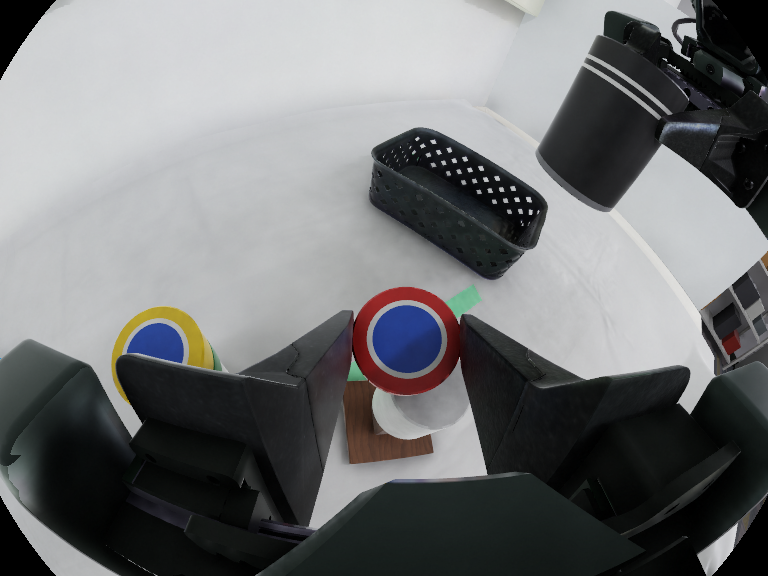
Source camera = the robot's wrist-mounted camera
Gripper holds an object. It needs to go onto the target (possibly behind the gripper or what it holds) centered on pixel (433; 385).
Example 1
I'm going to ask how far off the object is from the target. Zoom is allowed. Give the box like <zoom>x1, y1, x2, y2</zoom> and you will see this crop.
<zoom>250, 220, 550, 520</zoom>
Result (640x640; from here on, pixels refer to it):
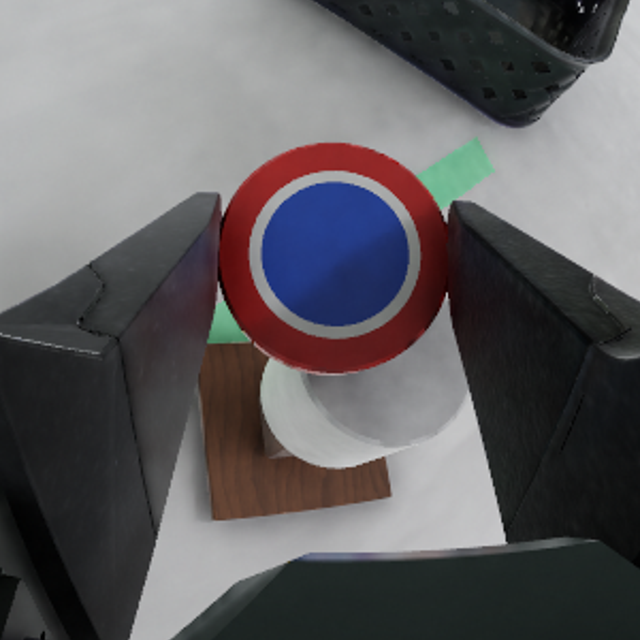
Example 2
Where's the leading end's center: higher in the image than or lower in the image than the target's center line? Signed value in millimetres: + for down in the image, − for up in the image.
-11.5
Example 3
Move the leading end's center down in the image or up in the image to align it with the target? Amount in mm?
down, 11.5 mm
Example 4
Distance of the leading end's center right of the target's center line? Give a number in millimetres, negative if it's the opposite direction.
-17.6
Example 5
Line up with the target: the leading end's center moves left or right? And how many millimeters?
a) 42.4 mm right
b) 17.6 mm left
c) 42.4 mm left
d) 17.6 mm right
d
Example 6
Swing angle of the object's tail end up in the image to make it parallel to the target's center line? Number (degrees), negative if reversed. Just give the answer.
+12
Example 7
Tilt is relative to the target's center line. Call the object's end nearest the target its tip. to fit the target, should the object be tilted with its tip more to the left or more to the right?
left
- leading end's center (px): [329, 267]
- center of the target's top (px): [391, 352]
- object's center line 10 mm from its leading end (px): [334, 256]
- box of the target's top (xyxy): [298, 266, 476, 446]
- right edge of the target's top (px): [476, 354]
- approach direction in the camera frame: [-0.22, 0.55, 0.80]
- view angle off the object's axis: 12°
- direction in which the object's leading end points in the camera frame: [-0.01, 0.38, 0.93]
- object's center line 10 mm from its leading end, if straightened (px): [345, 244]
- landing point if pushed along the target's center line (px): [308, 296]
